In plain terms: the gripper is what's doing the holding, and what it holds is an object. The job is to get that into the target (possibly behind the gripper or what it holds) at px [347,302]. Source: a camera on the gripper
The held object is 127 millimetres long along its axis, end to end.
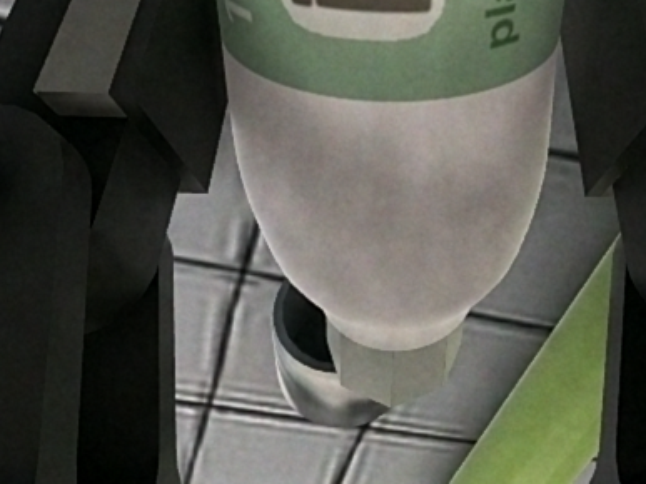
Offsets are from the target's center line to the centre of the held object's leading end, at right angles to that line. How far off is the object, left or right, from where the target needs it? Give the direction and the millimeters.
7 mm right
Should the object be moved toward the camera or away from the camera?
away from the camera
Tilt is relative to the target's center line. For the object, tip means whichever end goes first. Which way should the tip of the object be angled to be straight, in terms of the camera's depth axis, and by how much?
Away from the camera, 4.1°
